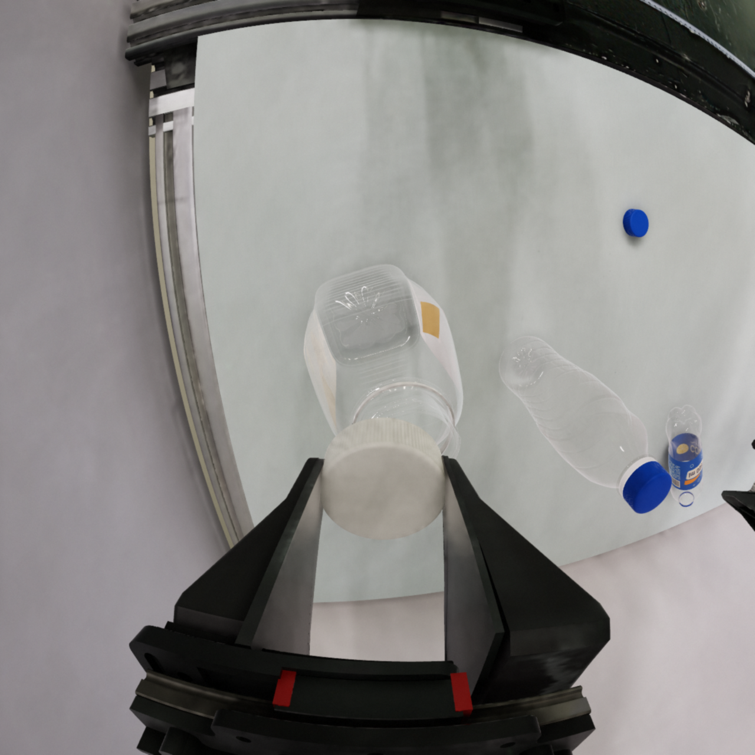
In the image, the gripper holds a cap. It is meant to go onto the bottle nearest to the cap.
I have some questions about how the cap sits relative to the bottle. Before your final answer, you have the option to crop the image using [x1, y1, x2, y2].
[250, 330, 530, 610]
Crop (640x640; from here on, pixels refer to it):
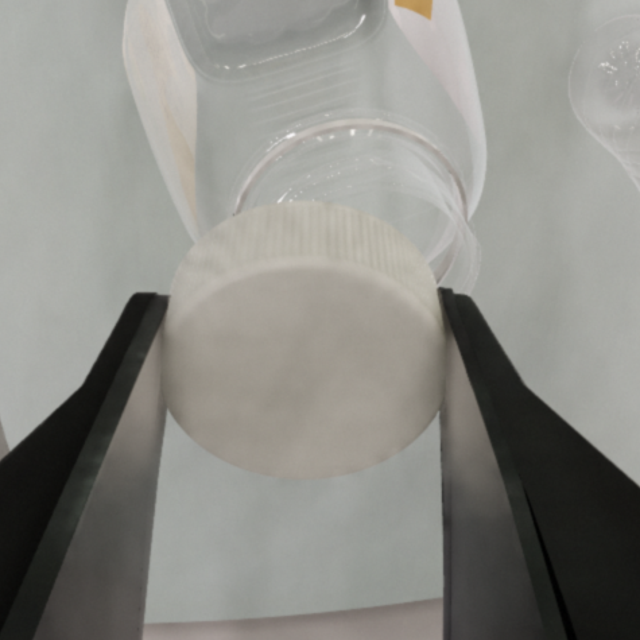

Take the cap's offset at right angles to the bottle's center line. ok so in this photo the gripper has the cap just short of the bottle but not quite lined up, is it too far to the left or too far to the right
too far to the left

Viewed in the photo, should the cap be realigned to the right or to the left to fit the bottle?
Right

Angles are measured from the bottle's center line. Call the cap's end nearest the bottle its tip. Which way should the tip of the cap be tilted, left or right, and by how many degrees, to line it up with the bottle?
Left, 7 degrees

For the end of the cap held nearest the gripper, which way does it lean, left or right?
left

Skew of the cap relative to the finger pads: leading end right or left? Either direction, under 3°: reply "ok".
ok

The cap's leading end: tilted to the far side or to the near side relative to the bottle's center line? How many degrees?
far side, 3°

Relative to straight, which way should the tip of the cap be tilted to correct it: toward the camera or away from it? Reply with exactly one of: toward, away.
toward
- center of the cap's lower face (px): [304, 318]
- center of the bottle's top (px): [367, 282]
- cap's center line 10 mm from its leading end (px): [303, 358]
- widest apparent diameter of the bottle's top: 227 px
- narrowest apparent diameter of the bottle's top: 182 px
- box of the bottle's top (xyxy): [254, 183, 478, 367]
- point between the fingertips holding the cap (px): [303, 371]
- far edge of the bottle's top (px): [385, 365]
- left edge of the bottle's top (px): [255, 310]
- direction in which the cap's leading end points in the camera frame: [0.02, -0.38, 0.92]
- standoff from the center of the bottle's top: 6 mm
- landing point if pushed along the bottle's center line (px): [300, 297]
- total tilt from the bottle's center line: 7°
